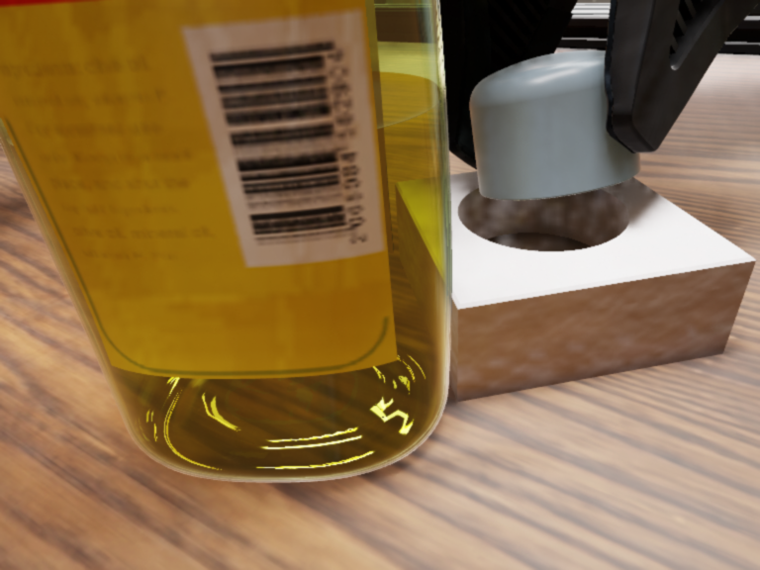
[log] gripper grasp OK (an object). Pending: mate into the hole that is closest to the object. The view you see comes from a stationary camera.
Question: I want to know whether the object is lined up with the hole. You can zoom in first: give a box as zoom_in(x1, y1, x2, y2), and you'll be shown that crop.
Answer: zoom_in(360, 0, 760, 400)
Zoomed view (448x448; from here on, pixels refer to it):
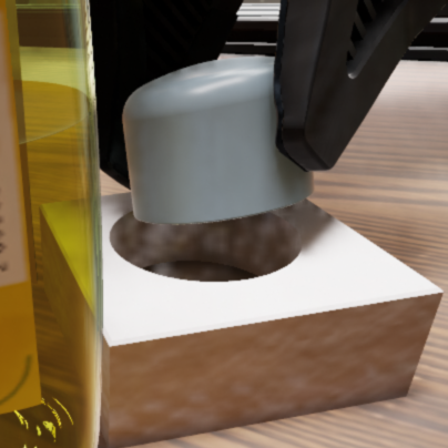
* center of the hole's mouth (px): [202, 235]
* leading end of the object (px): [220, 201]
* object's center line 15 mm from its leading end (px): [212, 124]
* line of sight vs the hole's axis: 64 deg
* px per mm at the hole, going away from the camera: 2.2
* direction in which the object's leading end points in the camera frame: [0.20, 0.92, 0.32]
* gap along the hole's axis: 6 mm
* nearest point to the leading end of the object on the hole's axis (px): [204, 208]
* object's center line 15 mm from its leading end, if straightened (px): [228, 126]
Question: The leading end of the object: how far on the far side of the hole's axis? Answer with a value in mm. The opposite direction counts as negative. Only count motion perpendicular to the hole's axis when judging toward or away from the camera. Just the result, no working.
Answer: 3
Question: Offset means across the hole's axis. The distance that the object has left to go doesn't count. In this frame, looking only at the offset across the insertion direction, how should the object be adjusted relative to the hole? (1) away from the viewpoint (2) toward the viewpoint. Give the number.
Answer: 2
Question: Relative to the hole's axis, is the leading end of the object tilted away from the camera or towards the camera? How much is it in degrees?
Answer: 11 deg towards
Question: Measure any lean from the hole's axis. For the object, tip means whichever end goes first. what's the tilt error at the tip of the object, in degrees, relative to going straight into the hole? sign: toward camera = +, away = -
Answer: +11°
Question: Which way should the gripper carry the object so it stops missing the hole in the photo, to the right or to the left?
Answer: It should carry it to the left.
